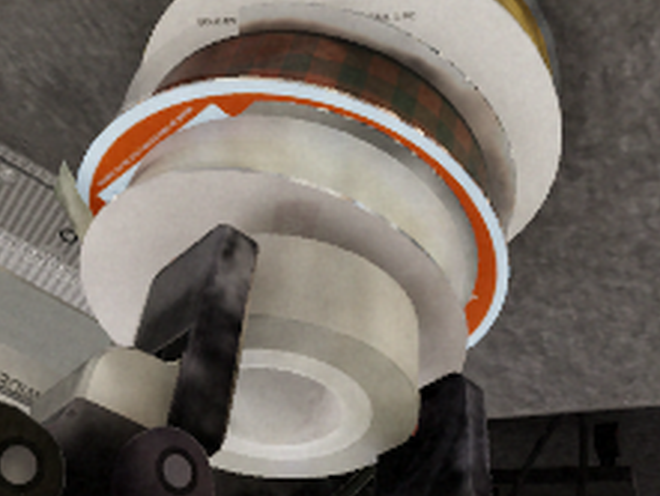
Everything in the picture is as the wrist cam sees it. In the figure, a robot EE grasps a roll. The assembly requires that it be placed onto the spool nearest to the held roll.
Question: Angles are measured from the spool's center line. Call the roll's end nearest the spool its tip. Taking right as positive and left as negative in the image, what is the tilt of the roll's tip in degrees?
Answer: -8°
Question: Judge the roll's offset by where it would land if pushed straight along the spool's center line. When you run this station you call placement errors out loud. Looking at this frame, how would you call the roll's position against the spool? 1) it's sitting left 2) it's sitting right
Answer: 2
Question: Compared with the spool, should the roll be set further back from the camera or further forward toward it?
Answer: Further back
